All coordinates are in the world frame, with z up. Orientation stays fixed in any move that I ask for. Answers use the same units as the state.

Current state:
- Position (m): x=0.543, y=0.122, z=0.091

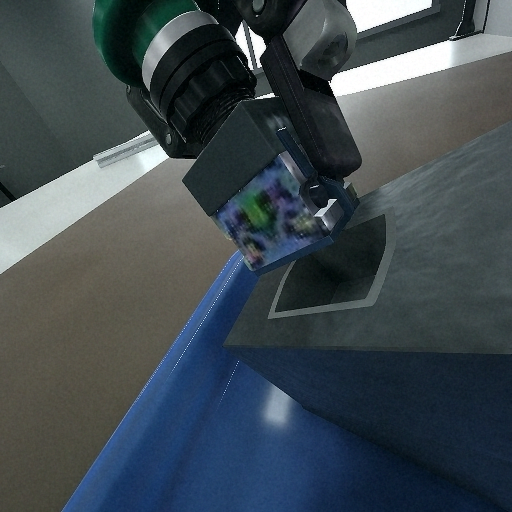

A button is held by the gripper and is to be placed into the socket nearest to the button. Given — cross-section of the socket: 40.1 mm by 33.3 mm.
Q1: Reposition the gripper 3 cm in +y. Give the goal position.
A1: x=0.543, y=0.152, z=0.091
